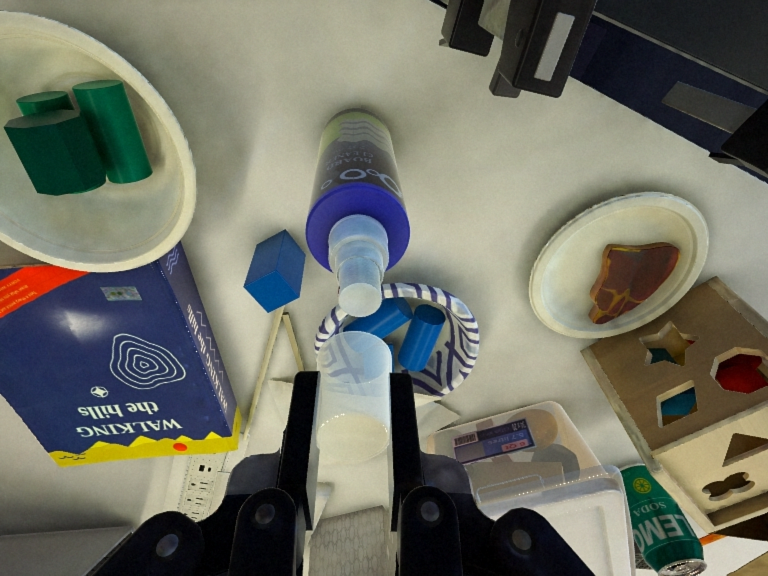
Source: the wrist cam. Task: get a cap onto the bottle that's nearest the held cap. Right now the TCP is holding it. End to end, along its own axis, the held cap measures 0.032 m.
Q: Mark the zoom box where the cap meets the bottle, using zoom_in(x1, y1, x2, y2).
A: zoom_in(210, 260, 440, 490)
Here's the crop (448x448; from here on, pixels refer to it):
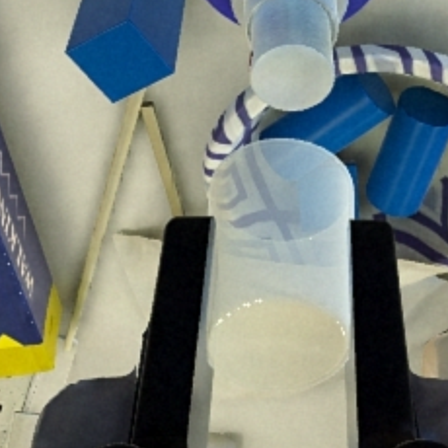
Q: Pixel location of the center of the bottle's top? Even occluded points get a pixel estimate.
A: (292, 79)
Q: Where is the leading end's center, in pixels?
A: (281, 192)
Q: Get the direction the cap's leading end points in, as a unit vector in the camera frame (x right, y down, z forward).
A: [-0.04, -0.57, 0.82]
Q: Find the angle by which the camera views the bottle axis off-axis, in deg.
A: 38
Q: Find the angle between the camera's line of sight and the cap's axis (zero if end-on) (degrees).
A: 43
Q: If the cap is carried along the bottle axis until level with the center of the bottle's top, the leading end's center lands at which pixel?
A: (281, 73)
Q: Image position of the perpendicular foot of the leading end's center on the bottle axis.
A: (294, 199)
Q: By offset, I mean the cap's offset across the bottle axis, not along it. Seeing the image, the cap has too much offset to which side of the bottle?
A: The left
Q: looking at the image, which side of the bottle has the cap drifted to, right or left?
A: left
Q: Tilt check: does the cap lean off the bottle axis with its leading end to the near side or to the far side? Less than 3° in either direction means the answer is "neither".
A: neither
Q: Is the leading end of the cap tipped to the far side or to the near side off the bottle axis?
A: Far side
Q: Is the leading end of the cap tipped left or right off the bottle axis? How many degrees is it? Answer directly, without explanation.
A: 1° right
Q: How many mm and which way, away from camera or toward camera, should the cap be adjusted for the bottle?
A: 1.6 mm away from the camera.
